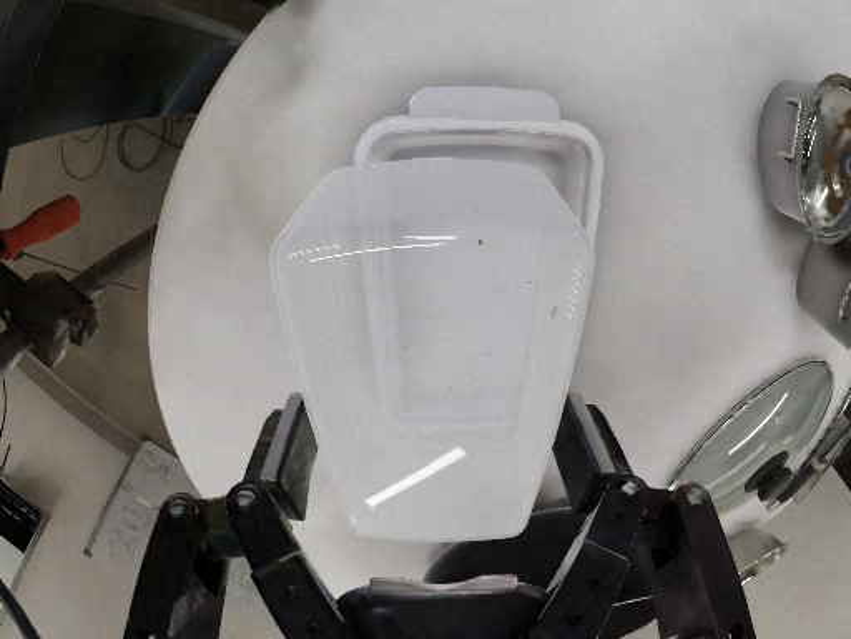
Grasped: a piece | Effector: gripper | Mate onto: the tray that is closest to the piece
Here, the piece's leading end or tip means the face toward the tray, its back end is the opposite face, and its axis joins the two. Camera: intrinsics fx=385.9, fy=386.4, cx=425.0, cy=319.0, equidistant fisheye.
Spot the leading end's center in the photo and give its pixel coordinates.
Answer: (436, 334)
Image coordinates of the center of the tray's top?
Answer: (481, 304)
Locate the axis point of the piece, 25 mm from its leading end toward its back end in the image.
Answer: (435, 371)
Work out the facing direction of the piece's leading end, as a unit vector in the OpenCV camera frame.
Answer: [0.03, -0.52, 0.86]
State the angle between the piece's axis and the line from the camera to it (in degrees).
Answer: 33
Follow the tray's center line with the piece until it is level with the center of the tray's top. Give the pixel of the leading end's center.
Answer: (435, 325)
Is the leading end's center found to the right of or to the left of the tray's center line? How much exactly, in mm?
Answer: 21.7 mm left
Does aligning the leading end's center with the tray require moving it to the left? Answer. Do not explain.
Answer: no
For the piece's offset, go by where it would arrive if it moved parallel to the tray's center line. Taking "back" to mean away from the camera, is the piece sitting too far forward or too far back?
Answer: too far back
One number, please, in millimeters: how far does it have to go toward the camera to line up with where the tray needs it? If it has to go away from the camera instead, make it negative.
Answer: +5.8 mm
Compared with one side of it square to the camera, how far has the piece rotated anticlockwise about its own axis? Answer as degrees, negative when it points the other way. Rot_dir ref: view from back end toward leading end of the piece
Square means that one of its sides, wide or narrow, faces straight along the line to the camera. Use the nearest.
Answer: 2
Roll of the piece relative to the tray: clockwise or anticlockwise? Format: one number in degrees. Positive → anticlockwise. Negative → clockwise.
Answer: 0
